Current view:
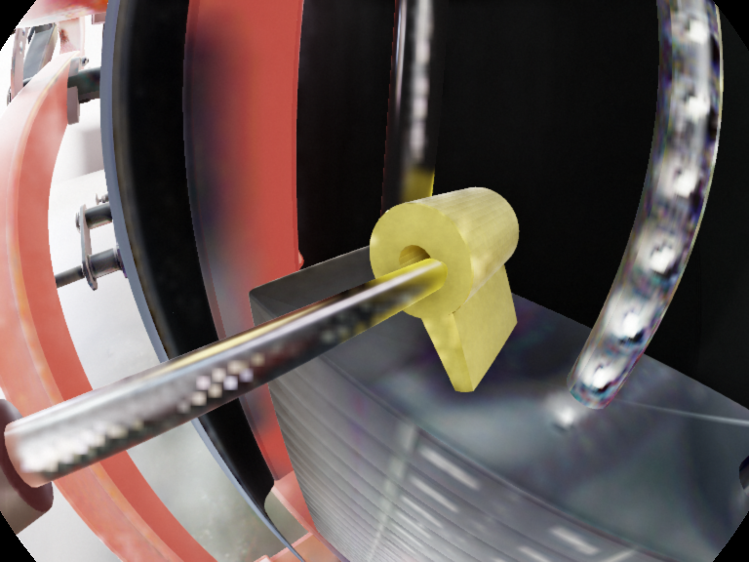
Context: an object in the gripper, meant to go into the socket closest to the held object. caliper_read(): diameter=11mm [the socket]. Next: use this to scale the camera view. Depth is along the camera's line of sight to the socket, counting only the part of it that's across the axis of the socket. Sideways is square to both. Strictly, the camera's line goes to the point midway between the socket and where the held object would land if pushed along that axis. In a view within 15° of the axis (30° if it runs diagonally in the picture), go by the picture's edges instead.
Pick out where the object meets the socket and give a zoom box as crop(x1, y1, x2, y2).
crop(350, 200, 520, 370)
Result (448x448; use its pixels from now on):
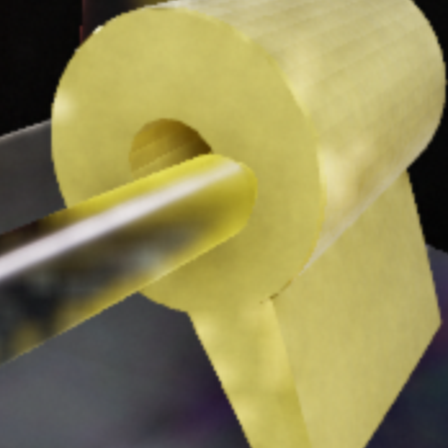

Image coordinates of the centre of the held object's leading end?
[240, 183]

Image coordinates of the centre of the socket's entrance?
[172, 169]

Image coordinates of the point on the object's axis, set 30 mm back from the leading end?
[32, 282]

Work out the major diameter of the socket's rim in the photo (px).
107 px

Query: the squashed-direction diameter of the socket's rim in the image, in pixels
83 px

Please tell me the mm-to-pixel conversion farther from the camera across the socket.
7.5

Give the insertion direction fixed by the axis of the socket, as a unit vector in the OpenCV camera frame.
[0.64, -0.34, 0.69]

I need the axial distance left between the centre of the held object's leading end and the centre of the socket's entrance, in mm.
1.2 mm

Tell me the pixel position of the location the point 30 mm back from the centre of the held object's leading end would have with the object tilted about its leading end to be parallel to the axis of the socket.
[36, 316]

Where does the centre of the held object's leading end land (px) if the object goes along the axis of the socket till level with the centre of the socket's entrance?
[245, 180]

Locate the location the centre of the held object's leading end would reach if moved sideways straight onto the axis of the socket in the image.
[166, 173]

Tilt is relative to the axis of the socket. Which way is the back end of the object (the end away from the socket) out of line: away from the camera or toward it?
Toward it

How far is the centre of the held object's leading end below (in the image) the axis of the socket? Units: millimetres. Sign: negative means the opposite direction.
+4.7

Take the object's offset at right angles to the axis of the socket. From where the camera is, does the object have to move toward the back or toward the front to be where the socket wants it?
back

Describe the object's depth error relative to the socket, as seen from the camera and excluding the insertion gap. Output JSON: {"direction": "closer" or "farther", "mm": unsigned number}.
{"direction": "closer", "mm": 7.2}
